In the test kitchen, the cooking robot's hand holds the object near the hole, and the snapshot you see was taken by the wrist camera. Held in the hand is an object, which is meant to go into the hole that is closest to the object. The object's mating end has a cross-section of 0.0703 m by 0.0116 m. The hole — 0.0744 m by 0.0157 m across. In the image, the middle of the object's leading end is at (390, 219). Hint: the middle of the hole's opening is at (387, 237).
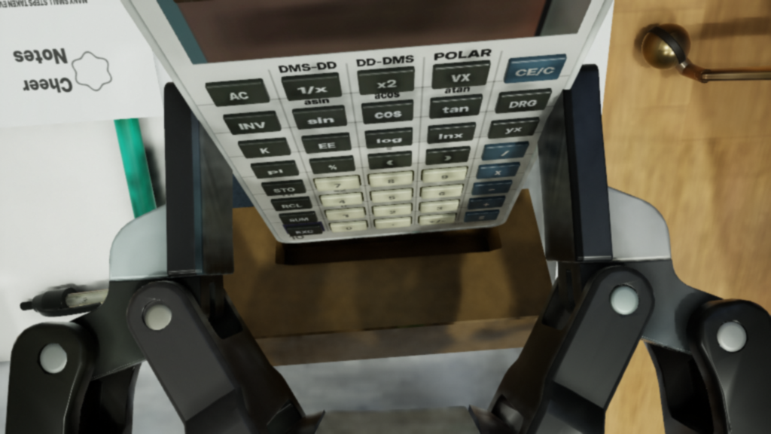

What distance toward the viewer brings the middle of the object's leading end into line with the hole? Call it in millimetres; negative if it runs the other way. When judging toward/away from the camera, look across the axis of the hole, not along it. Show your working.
Leading end at (390, 219), hole at (387, 237)
Gap along the axis ≈ 12.1 mm
Pushed straight in, it lands at (390, 238)
Its miss has a component of 0.8 px toward the viewer
Scale that way ≈ 2.63 px/mm
Offset = 0.8 / 2.63 = 0.3 mm
Answer: -0.3
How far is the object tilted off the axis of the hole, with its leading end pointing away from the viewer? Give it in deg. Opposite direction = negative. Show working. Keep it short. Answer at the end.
If it were straight, the object would be seen about 31° from end-on
It's seen about 20° from end-on
Its back end leans 31 - 20 = 11° toward the viewer, so its leading end points away from the viewer
Answer: 11
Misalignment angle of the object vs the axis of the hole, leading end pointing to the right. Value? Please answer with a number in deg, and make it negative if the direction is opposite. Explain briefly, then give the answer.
Leading end at (390, 219)
50 mm back along its center line: (385, 146)
If it were straight, that would be at (390, 112)
The difference has a component of 4.9 px to the left
At about 4.2 px/mm, that's 4.9 / 4.2 = 1.2 mm
Its back end leans asin(1.2 / 50) = 1° that way, so its leading end points to the right
Answer: 1
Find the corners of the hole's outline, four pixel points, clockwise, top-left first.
(276, 224), (494, 210), (502, 250), (275, 266)
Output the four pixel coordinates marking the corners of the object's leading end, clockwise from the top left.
(282, 212), (495, 195), (500, 227), (283, 244)
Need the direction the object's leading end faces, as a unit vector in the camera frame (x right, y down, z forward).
[0.03, 0.35, 0.94]
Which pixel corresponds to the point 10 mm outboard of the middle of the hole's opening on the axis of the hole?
(387, 222)
